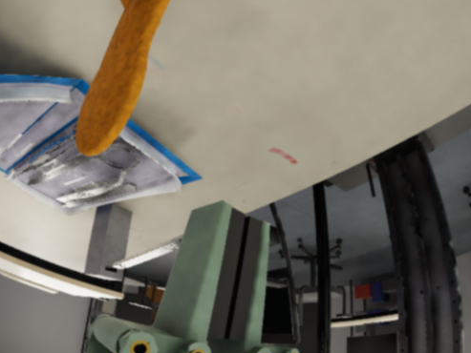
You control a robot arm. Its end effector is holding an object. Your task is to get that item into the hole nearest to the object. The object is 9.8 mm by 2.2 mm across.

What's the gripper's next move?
Tilt the object's tail end 9° down in the image and 14° away from the camera, pivoting on its leading end. Roll it 2° counterclockwise, as seen from its tail end. Shift the object 1.6 mm down in the image and 8.3 mm away from the camera. Then push it straight in.

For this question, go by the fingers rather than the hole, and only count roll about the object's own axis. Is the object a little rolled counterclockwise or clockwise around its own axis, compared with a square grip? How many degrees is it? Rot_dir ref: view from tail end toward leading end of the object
6° counterclockwise
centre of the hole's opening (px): [111, 268]
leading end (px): [116, 267]
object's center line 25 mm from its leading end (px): [130, 261]
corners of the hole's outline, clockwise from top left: [105, 264], [117, 267], [116, 272], [105, 269]
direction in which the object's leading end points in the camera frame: [-0.65, 0.43, 0.63]
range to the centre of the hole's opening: 24.4 cm
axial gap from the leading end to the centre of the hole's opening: 19.0 mm
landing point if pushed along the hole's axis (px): [103, 266]
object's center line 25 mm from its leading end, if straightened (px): [138, 267]
